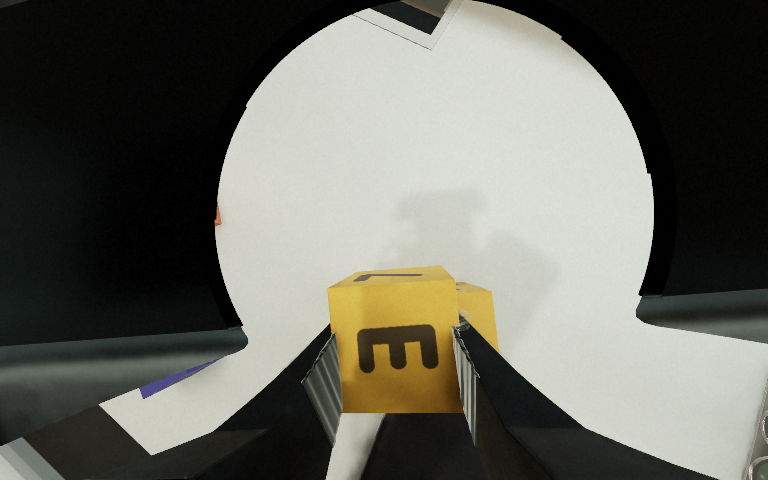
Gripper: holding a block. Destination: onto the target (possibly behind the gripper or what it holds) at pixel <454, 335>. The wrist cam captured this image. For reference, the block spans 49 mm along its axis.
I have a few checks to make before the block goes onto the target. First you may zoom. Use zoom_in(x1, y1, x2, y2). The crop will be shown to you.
zoom_in(280, 160, 580, 460)
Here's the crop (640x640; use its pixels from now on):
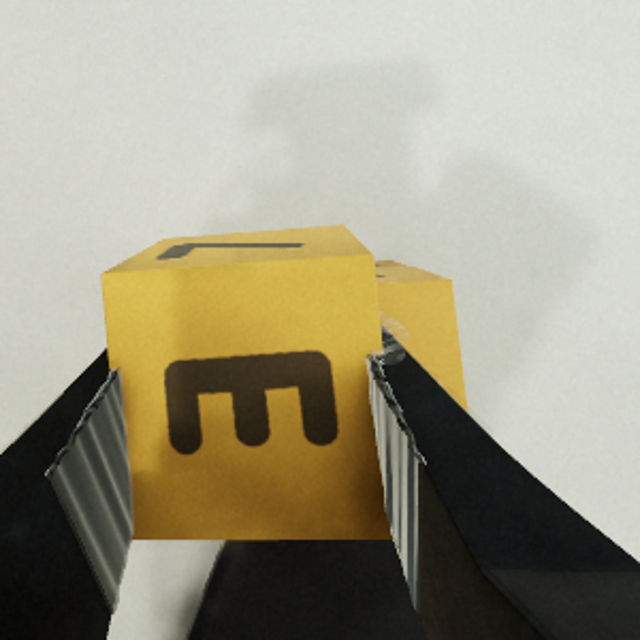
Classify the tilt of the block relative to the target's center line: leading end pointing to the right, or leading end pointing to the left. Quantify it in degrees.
0°
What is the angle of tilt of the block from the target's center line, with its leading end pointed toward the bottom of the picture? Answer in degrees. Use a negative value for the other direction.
-6
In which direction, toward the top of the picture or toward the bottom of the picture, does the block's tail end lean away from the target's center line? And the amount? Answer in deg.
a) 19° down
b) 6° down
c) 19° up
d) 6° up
b
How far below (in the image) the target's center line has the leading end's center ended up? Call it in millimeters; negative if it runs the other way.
-15.3
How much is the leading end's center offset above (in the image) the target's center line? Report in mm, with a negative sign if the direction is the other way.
15.3
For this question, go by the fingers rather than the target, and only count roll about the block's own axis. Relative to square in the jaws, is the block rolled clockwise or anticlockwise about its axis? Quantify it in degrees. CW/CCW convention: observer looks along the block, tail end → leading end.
1° clockwise
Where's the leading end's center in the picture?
(260, 322)
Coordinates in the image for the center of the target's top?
(371, 374)
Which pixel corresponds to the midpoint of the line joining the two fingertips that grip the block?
(249, 336)
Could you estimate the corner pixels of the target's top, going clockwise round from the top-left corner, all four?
(274, 289), (453, 278), (475, 466), (289, 469)
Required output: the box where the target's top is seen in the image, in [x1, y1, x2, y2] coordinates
[274, 278, 475, 469]
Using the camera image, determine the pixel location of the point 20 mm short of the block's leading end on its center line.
(255, 347)
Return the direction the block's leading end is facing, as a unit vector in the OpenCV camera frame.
[0.13, 0.00, 0.99]
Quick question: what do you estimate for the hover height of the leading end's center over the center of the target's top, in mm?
10.2
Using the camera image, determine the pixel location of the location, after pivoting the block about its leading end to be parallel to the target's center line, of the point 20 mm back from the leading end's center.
(255, 337)
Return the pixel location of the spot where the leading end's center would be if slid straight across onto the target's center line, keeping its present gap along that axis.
(376, 385)
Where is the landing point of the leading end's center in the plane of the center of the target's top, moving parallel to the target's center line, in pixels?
(262, 315)
